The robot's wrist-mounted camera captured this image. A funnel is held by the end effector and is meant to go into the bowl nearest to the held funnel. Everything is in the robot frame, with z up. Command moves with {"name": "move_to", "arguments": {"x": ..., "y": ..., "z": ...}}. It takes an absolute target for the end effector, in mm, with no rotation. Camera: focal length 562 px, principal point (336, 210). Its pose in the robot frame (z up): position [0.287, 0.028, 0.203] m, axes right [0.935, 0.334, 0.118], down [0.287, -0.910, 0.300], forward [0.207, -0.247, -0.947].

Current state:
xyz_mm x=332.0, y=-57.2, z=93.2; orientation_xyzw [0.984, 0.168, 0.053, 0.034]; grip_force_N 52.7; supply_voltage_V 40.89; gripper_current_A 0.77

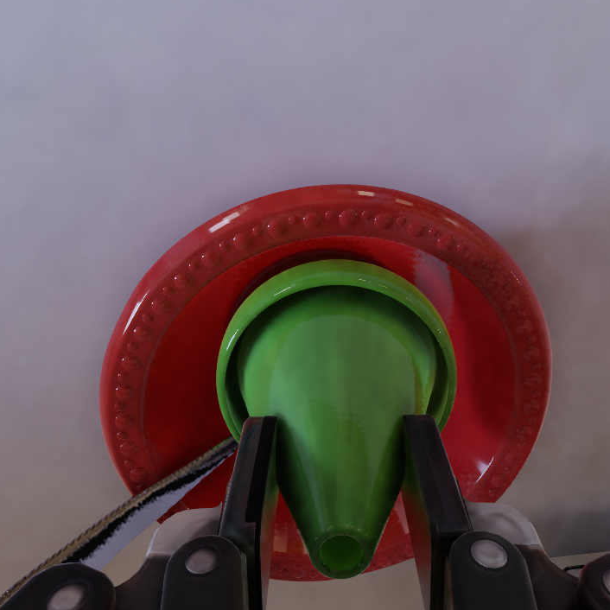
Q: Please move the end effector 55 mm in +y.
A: {"name": "move_to", "arguments": {"x": 332.0, "y": -2.2, "z": 93.2}}
